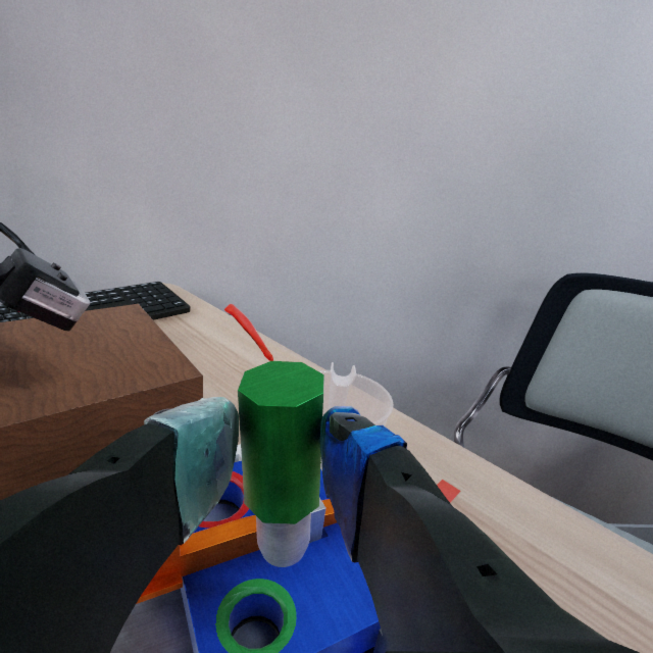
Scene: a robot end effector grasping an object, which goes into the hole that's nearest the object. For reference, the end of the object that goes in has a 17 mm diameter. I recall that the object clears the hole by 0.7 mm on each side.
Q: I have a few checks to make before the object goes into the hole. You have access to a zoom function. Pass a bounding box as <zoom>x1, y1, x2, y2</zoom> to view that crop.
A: <zoom>50, 263, 440, 653</zoom>
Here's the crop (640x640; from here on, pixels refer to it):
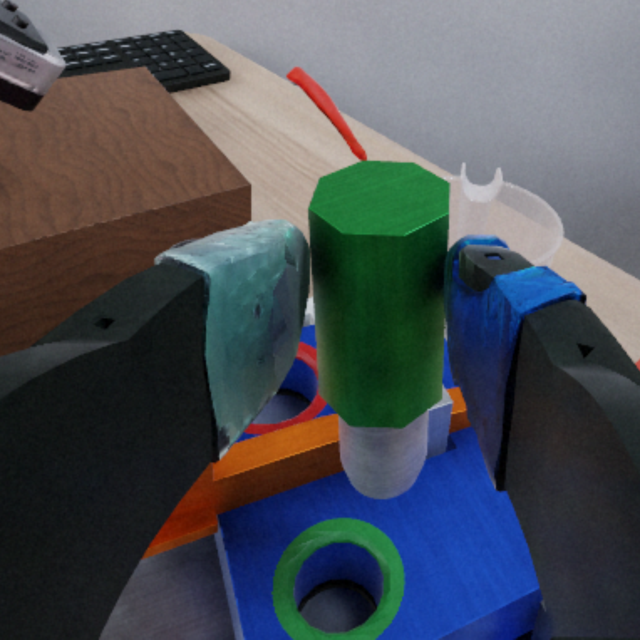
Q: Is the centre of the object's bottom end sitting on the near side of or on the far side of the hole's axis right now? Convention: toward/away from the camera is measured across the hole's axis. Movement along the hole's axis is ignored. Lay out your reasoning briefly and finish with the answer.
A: Bottom at (384, 466), hole at (339, 580)
Gap along the axis ≈ 27.3 mm
Pushed straight in, it lands at (374, 554)
Its miss has a component of 26.9 px to the far side
Scale that way ≈ 4.84 px/mm
Offset = 26.9 / 4.84 = 5.6 mm
Answer: far side
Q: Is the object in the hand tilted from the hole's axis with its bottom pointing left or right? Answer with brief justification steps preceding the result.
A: Bottom at (384, 466)
50 mm back along its center line: (382, 262)
If it were straight, that would be at (405, 262)
The difference has a component of 22.7 px left
At about 5.92 px/mm, that's 22.7 / 5.92 = 3.8 mm
Its back end leans asin(3.8 / 50) = 4° that way, so its bottom points right
Answer: right
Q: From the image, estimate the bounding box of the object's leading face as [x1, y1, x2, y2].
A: [345, 434, 421, 501]
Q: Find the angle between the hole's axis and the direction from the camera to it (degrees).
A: 31
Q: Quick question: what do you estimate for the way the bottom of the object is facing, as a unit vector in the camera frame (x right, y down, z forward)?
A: [-0.04, 0.91, 0.42]
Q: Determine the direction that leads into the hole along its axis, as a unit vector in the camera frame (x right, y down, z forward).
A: [-0.11, 0.91, 0.41]
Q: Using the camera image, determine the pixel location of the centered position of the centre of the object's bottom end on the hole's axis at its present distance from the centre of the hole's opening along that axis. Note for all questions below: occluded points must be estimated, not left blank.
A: (346, 490)
